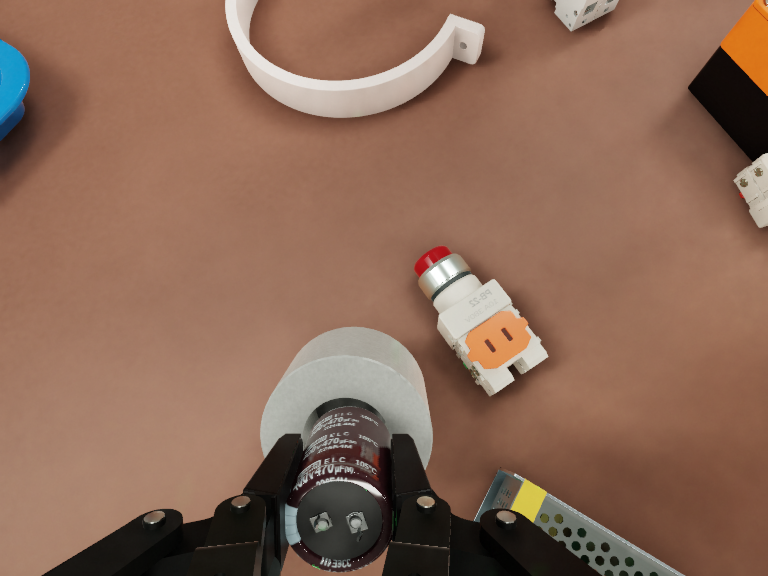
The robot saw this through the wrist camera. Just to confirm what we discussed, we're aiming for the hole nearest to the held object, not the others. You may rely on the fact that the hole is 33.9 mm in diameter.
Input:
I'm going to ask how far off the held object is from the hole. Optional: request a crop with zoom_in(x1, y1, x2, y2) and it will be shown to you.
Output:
zoom_in(250, 340, 470, 560)
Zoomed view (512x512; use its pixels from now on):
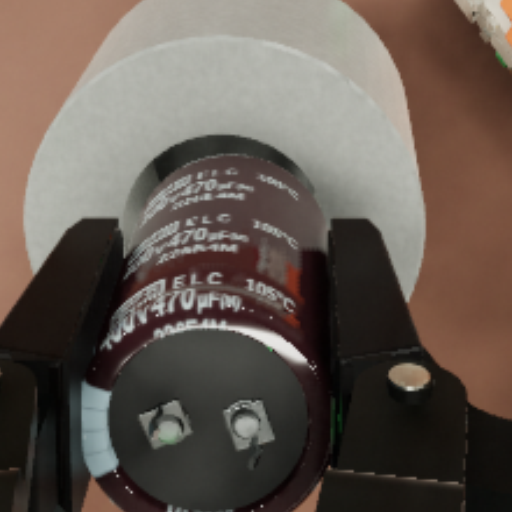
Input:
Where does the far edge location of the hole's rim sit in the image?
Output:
[206, 320]
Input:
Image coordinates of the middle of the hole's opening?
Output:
[223, 229]
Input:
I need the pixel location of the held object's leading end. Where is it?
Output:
[232, 245]
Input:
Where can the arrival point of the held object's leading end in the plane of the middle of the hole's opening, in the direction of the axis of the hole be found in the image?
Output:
[235, 228]
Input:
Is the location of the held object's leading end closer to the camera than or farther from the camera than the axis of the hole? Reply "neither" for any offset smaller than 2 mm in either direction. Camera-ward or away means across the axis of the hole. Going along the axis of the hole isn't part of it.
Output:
neither
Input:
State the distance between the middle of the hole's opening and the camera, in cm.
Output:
19.2 cm
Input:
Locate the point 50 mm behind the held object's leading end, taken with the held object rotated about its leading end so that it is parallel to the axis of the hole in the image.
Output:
[193, 464]
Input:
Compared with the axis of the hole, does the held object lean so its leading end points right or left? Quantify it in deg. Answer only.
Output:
Left, 1°
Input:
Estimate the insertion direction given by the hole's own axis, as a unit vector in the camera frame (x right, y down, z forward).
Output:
[0.02, -0.18, 0.98]
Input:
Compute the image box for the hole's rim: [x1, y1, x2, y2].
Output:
[123, 134, 324, 321]
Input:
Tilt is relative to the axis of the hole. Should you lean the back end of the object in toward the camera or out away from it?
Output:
away
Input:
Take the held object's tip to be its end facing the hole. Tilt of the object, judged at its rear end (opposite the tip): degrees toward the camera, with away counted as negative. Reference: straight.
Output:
3°
